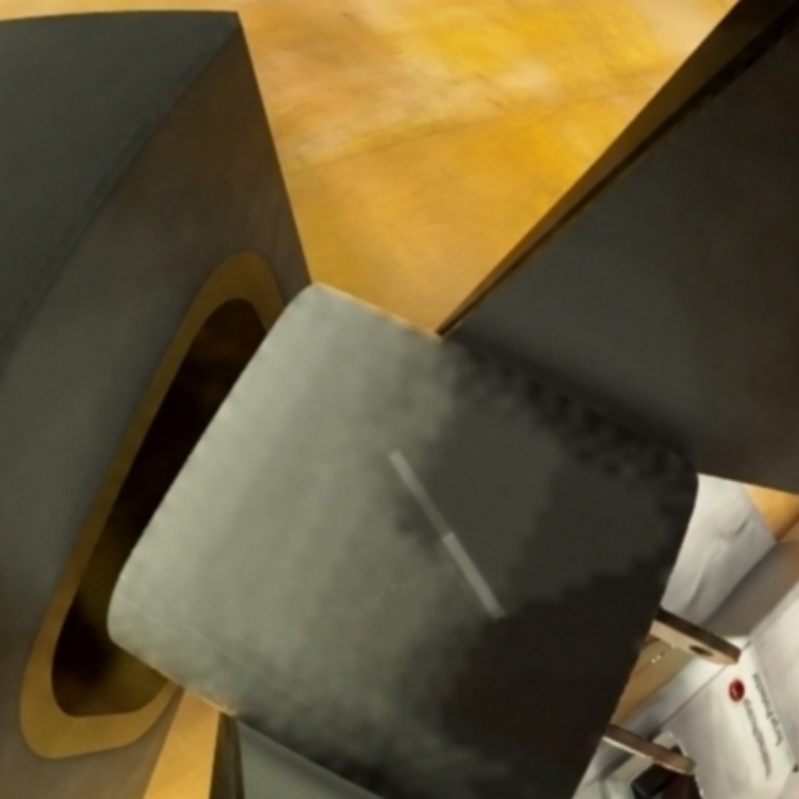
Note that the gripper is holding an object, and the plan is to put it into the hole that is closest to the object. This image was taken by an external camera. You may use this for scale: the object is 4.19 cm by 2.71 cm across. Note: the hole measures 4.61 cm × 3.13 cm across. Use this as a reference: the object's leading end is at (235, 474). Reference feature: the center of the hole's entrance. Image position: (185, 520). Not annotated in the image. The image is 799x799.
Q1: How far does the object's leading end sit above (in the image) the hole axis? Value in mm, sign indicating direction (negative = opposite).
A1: +6.6
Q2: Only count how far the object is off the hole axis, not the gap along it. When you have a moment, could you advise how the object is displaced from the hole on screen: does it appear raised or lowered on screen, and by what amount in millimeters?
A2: Raised, 6.6 mm
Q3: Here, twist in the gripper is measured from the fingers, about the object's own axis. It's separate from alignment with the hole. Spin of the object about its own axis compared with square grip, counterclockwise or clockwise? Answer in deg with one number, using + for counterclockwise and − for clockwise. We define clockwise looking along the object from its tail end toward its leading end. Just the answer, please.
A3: -2.9
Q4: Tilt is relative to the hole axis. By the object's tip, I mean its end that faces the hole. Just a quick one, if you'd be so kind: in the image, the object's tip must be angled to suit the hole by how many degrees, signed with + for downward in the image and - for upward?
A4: +7.8°
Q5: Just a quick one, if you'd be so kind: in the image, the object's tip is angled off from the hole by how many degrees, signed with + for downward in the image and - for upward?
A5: -7.8°
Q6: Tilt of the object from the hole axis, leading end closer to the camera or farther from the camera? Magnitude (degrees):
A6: Closer, 2.9°
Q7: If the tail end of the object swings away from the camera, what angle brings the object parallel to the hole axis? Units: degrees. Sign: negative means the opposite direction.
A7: -2.9
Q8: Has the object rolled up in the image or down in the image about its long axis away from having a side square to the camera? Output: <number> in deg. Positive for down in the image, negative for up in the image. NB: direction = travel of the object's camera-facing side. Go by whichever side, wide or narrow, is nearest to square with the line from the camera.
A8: -9.2
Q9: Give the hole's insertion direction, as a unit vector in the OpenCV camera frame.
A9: [-0.93, -0.31, 0.19]
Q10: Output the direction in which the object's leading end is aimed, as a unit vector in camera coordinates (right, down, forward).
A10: [-0.88, -0.44, 0.16]
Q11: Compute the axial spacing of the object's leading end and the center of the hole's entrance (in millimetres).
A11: 3.7 mm
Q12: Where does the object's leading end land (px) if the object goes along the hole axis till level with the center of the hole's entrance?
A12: (205, 463)
